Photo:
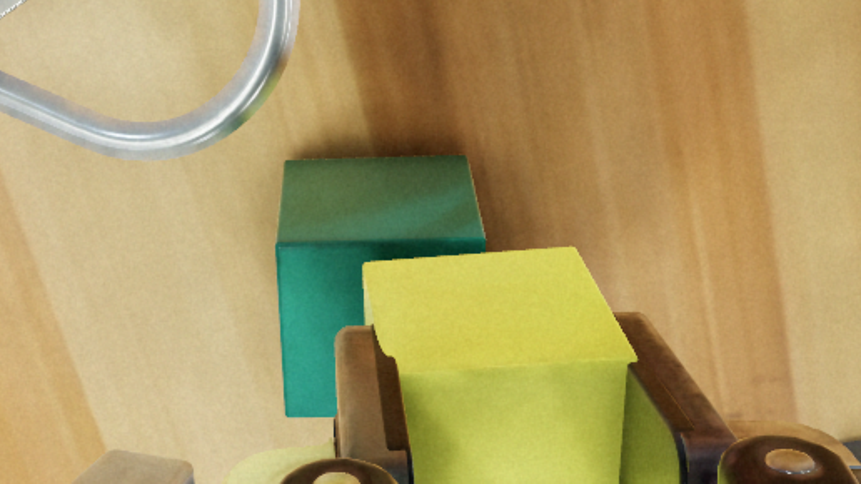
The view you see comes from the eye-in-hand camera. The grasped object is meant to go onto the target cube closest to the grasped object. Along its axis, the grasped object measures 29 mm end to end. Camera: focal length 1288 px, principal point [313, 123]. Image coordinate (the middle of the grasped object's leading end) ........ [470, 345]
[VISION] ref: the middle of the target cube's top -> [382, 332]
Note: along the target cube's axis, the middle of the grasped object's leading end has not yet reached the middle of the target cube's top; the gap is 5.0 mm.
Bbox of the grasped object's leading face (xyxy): [361, 244, 575, 442]
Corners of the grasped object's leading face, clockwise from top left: [361, 260], [575, 244], [572, 426], [370, 442]
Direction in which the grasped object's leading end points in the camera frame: [-0.06, -0.35, 0.93]
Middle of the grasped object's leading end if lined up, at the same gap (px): [383, 351]
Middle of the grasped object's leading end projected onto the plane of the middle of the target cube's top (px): [467, 326]
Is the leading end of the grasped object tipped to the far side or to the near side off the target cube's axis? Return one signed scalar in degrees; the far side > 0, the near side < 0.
1
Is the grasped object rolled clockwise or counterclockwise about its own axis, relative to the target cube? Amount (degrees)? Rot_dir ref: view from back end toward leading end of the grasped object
1° counterclockwise
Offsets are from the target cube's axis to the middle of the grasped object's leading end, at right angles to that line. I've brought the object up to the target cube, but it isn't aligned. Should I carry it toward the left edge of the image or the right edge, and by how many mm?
The left edge, 12.0 mm
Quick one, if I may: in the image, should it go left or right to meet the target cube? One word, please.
left
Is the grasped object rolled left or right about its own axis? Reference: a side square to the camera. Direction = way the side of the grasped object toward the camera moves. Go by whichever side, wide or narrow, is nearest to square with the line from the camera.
Right
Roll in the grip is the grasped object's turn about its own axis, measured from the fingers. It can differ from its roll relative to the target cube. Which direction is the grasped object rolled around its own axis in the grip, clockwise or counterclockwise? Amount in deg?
1° counterclockwise
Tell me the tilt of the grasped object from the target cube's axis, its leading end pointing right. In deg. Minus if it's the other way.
-5
